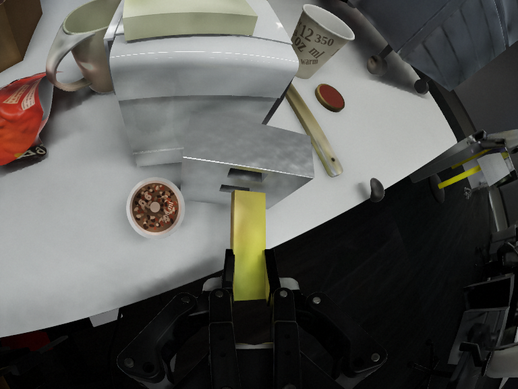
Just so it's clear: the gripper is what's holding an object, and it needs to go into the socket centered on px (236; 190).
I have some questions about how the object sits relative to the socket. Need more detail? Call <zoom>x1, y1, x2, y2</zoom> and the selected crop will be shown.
<zoom>160, 150, 320, 310</zoom>
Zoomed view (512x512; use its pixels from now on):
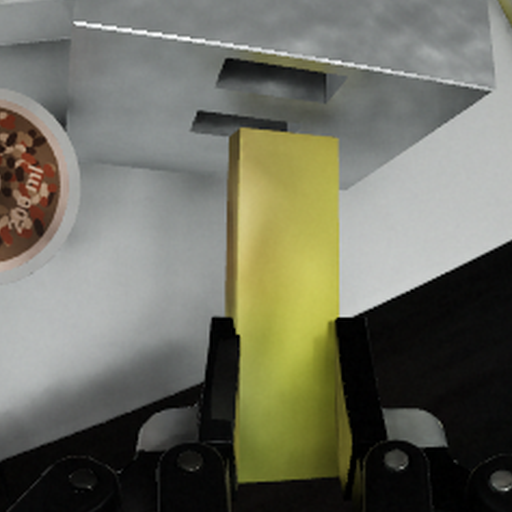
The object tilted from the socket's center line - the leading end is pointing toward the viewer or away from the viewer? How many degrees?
toward, 5°
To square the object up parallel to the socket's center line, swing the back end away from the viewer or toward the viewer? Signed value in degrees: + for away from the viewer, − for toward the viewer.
-5
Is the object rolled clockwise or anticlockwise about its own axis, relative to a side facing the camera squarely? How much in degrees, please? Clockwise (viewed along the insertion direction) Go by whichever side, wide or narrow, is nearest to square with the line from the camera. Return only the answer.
clockwise, 18°
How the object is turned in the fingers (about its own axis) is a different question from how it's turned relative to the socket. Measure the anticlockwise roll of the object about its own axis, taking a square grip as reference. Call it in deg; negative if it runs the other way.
-17
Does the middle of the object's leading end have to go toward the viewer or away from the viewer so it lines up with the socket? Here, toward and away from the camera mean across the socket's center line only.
away
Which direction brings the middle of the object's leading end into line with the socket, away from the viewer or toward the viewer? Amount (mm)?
away, 8.7 mm
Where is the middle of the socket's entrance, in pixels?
(244, 128)
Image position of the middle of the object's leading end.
(282, 134)
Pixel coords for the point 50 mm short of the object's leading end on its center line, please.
(280, 344)
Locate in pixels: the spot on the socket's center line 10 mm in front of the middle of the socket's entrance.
(243, 165)
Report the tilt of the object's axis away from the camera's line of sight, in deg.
76°
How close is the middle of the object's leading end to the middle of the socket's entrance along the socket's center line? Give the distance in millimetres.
4.6 mm
